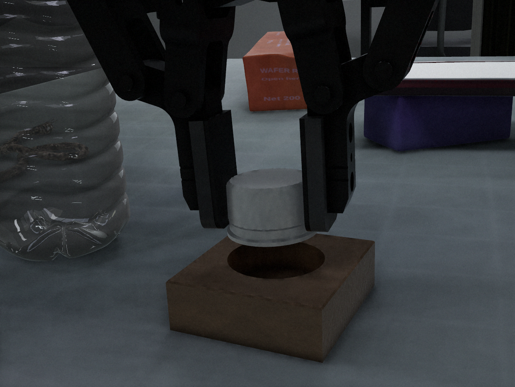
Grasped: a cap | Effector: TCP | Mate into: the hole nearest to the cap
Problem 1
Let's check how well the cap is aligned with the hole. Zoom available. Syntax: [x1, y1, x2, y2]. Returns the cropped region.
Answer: [160, 110, 370, 320]
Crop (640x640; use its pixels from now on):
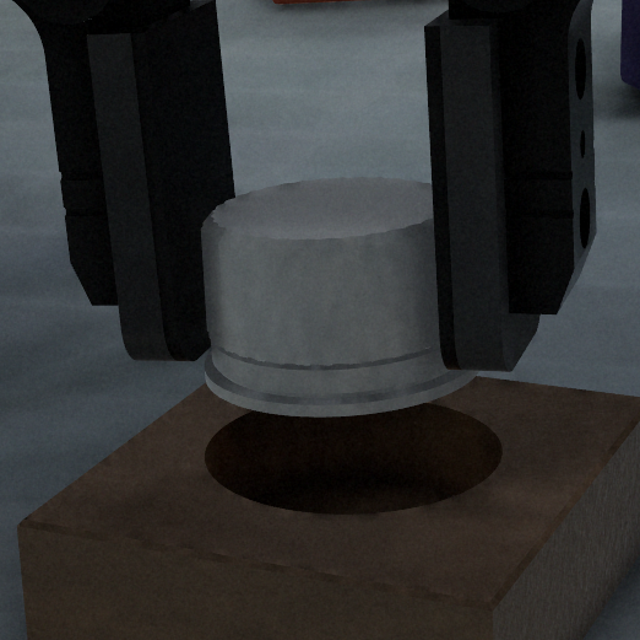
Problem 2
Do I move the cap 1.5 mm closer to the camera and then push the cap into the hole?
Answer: No. That move goes the wrong way. Swing the cap's top 2° right, pivoting on its leading end. Move the cap 1.5 mm farther from the camera. Then slide it straight in.
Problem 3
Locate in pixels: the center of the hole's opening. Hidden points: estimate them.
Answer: (352, 449)
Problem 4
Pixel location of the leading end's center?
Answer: (343, 365)
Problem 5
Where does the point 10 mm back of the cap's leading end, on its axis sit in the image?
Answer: (336, 281)
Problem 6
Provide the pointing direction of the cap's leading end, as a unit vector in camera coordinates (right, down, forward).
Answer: [0.08, 0.96, 0.28]
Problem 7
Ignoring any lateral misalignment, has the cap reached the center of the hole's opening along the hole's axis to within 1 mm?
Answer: no
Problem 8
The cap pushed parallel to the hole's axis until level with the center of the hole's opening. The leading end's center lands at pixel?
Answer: (346, 454)
